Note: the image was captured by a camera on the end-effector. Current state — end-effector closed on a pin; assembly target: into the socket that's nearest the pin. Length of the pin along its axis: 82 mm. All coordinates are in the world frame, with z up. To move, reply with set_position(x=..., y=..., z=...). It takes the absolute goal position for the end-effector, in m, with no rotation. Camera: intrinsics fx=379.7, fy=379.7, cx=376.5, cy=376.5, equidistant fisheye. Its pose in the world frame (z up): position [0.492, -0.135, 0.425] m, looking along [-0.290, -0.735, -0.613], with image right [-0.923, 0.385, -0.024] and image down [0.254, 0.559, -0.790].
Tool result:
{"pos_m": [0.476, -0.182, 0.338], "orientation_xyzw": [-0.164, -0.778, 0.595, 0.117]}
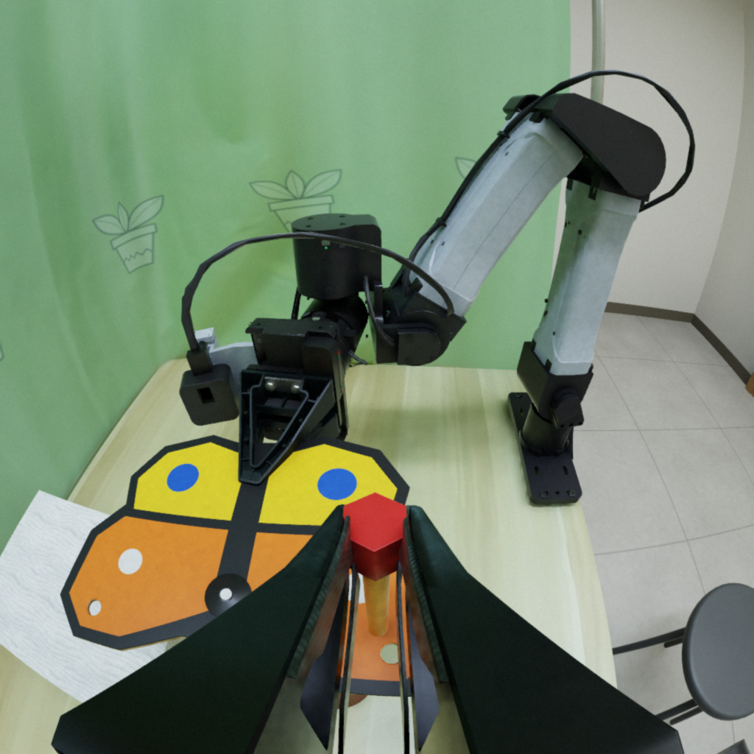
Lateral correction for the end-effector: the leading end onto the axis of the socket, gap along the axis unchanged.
set_position(x=0.474, y=-0.172, z=0.338)
